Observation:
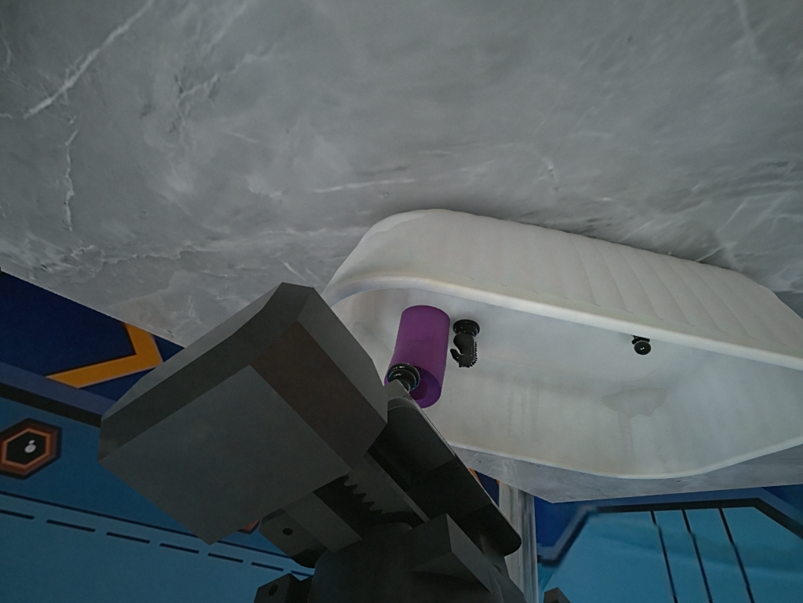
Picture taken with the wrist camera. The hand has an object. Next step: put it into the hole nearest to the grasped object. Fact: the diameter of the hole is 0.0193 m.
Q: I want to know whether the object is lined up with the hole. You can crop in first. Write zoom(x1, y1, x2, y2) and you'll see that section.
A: zoom(350, 330, 450, 430)
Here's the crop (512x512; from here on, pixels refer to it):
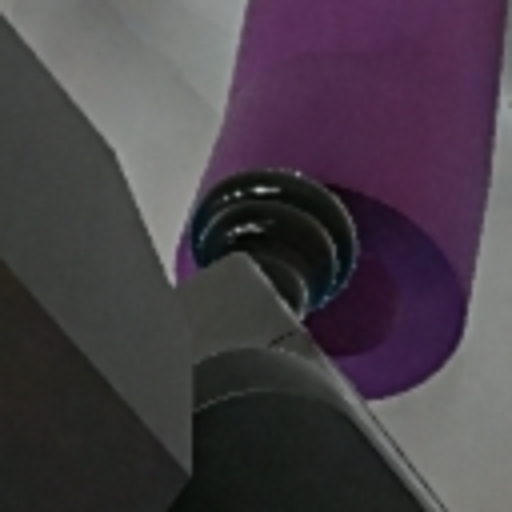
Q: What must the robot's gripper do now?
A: Tilt the object's rear end 2° left and 3° away from the camera, pivoting on its leading end. Move the object 7 mm right and 12 mm away from the camera. Then slide it straight in.
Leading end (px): [274, 231]
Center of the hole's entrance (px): [317, 295]
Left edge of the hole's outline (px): [237, 271]
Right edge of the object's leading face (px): [356, 254]
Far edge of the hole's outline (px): [300, 353]
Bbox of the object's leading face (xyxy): [192, 163, 358, 297]
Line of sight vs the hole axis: 44°
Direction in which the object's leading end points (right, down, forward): [0.16, -0.46, 0.87]
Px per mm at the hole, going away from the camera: 6.3
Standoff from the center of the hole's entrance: 5 mm
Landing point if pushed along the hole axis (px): [284, 201]
